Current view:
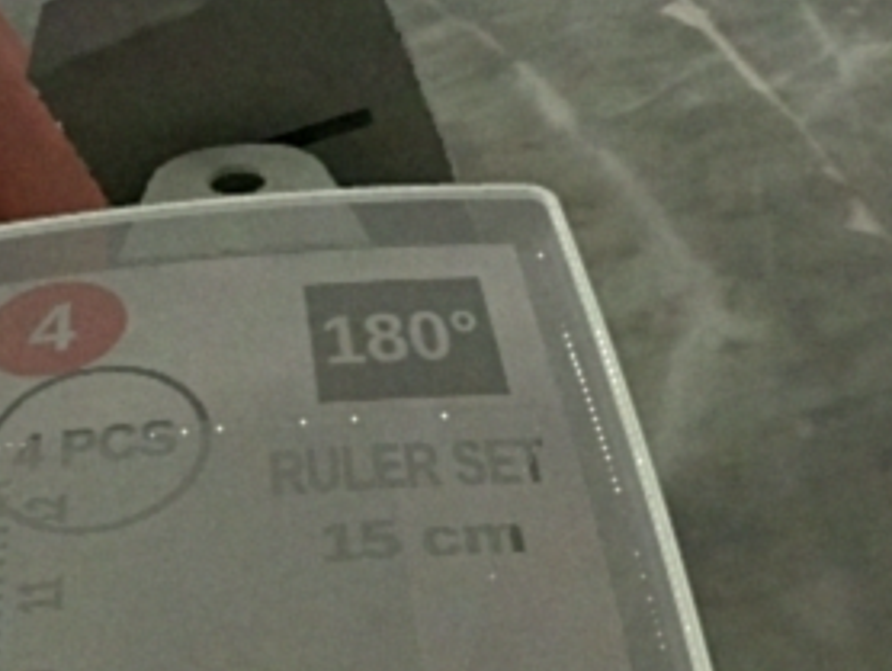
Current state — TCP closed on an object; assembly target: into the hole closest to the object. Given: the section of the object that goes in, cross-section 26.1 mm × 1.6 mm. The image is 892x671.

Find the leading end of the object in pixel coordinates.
(236, 149)

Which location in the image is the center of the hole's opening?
(269, 148)

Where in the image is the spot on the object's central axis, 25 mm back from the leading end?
(244, 266)

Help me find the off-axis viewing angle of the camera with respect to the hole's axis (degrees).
30.3

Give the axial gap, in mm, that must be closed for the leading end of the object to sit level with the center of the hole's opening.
3 mm

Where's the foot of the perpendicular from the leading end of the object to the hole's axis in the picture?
(271, 161)

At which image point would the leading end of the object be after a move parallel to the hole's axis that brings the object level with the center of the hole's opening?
(235, 136)

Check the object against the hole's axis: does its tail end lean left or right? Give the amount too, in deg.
0.3° right

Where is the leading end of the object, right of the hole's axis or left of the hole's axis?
left

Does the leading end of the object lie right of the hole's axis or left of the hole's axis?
left

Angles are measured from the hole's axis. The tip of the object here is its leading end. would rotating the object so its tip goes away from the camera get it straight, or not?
yes

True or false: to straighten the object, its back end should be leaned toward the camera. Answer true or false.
true

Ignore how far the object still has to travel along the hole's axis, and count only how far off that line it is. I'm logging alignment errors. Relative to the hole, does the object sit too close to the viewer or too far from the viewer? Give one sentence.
It sits too close to the viewer.

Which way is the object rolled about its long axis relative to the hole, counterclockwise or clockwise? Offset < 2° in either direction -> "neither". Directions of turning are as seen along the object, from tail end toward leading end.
clockwise

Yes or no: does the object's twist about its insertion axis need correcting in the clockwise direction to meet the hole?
No
